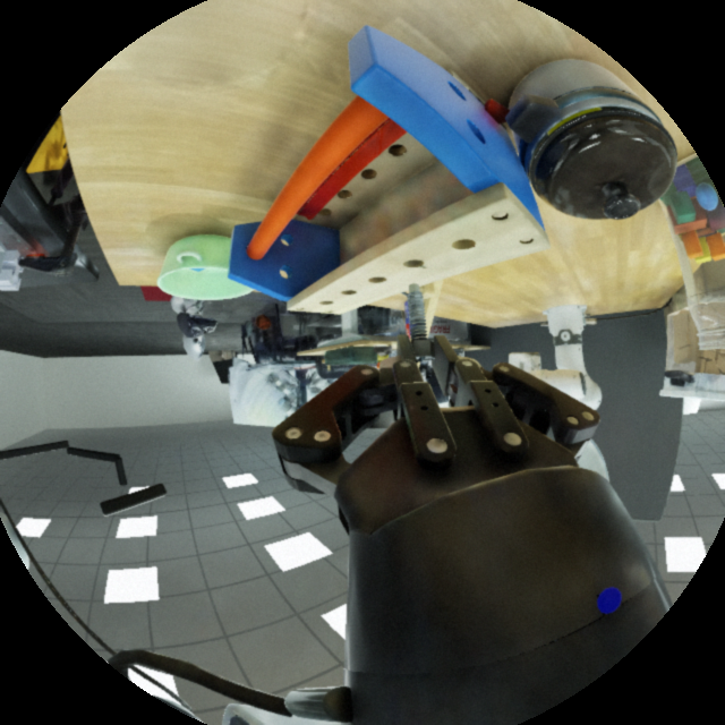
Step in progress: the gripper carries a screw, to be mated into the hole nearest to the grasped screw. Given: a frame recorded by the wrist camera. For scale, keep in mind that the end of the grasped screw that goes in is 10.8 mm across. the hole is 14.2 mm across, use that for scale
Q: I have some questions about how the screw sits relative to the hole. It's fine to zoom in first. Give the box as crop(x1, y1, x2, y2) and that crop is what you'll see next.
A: crop(360, 230, 480, 350)
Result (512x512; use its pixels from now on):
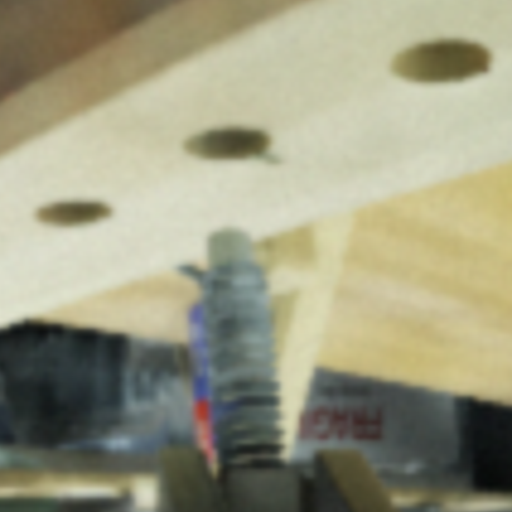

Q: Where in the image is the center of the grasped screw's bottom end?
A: (228, 236)

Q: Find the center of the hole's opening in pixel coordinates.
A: (228, 145)

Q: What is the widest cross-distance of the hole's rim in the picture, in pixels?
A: 90 px

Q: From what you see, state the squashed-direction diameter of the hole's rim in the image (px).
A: 33 px

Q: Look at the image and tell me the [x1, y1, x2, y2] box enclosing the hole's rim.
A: [183, 128, 273, 161]

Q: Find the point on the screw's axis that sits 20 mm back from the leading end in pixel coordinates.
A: (240, 352)

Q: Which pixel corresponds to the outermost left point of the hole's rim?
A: (183, 149)

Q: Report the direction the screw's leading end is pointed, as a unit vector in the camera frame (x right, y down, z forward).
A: [-0.03, -0.98, 0.20]

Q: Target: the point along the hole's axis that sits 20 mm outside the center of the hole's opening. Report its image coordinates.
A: (240, 264)

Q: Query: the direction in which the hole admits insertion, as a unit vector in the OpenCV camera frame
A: [-0.05, -1.00, 0.03]

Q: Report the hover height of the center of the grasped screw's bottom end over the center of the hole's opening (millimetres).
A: 14.0 mm

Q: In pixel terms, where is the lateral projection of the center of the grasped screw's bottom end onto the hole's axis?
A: (236, 228)

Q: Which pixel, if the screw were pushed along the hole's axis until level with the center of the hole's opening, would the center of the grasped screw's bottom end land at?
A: (220, 155)

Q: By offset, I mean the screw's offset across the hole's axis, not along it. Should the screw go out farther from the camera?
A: No

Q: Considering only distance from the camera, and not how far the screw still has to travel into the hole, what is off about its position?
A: It is too far from the camera

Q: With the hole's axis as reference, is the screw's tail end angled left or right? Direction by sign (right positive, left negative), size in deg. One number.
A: 1.2

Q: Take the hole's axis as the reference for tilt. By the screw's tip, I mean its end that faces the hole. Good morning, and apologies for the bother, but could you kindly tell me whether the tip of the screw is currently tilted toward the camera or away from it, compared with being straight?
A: Away

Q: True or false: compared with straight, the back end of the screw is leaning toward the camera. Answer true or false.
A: true

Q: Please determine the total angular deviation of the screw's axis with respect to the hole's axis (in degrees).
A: 9.7°

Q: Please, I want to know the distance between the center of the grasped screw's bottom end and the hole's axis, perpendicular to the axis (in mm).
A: 4.3 mm
